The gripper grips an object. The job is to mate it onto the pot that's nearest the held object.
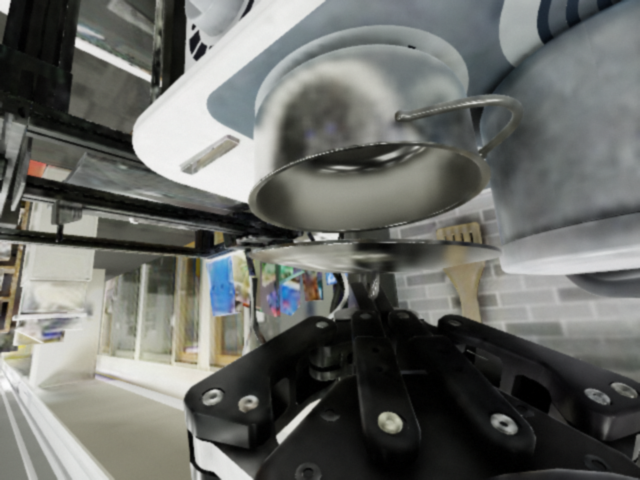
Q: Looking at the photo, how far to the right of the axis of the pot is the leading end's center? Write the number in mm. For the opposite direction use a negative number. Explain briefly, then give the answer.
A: Leading end at (367, 256), pot at (364, 204)
Gap along the axis ≈ 28.5 mm
Pushed straight on, it lands at (362, 204)
Its miss has a component of 1.4 px to the left
Scale that way ≈ 1.88 px/mm
Offset = 1.4 / 1.88 = 0.7 mm
Answer: -0.7
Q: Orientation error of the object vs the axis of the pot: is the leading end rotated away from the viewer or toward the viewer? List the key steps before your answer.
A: If it were straight, the object would be seen about 80° from end-on
It's seen about 84° from end-on
Its rear end leans 84 - 80 = 4° away from the viewer, so its leading end points toward the viewer
Answer: toward
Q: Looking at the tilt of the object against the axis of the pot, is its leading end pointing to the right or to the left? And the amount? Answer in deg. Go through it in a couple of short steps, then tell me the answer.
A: Leading end at (367, 256)
10 mm back along its center line: (368, 276)
If it were straight, that would be at (369, 275)
The difference has a component of 1.7 px to the left
At about 1.98 px/mm, that's 1.7 / 1.98 = 0.9 mm
Its rear end leans asin(0.9 / 10) = 5° that way, so its leading end points to the right
Answer: 5° right
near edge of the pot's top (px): (358, 145)
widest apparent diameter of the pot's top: 242 px
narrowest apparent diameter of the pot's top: 86 px
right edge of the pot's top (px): (484, 189)
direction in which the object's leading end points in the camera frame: [0.01, -0.99, 0.15]
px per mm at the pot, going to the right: 1.9
